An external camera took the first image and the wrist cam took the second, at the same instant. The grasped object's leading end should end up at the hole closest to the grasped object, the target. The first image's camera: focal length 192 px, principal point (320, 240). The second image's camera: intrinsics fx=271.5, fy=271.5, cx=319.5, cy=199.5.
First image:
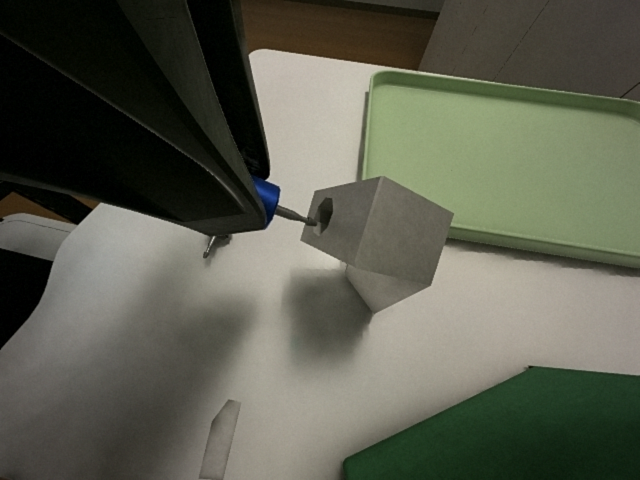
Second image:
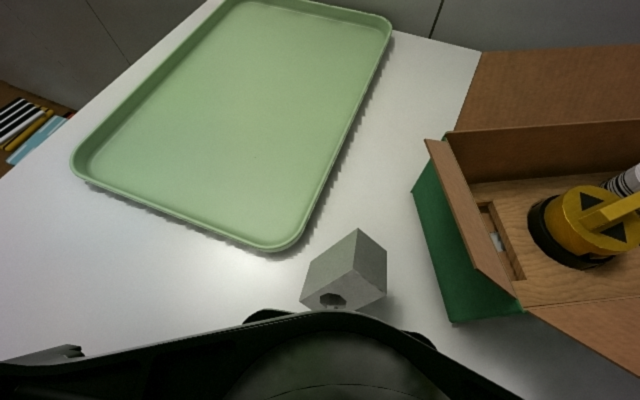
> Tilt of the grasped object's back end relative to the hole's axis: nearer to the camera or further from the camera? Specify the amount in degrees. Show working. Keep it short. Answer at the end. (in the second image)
Leading end at (336, 307)
10 mm back along its center line: (333, 322)
If it were straight, that would be at (333, 322)
The difference has a component of 0.2 px nearer to the camera
At about 0.95 px/mm, that's 0.2 / 0.95 = 0.2 mm
Its back end leans asin(0.2 / 10) = 1° that way, so its leading end points further from the camera
Answer: nearer, 1 degree
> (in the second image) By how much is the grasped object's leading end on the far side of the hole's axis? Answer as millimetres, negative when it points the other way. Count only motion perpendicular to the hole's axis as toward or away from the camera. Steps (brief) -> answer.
The second image: leading end at (336, 307), hole at (332, 301)
The first image: leading end at (316, 224), hole at (322, 216)
Let g be the gap along the axis, d the offset away from the second image's camera, and s the offset to the right in the second image
s ≈ 2.5 mm
In the second image it looks 2.6 mm out along the axis: 0.83 g + 0.56 d = 2.6
In the first image it looks 4.0 mm across the axis (down is positive): 0.66 d + 0.75 s = 4.0
Solving: g = 1.0 mm, d = 3.2 mm
Answer: 3.2
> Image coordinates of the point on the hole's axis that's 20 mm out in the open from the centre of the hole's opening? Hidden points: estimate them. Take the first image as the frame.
(276, 200)
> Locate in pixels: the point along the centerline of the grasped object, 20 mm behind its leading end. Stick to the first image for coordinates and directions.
(271, 208)
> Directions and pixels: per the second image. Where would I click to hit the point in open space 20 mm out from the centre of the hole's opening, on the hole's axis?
(327, 333)
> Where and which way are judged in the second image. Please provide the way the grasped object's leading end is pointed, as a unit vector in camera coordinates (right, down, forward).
[0.22, -0.54, 0.81]
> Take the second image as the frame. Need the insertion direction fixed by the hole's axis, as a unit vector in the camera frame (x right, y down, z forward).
[0.20, -0.56, 0.80]
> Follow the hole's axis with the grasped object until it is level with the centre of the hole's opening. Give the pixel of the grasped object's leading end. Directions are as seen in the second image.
(336, 306)
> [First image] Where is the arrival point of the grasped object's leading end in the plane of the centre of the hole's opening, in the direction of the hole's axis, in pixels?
(318, 225)
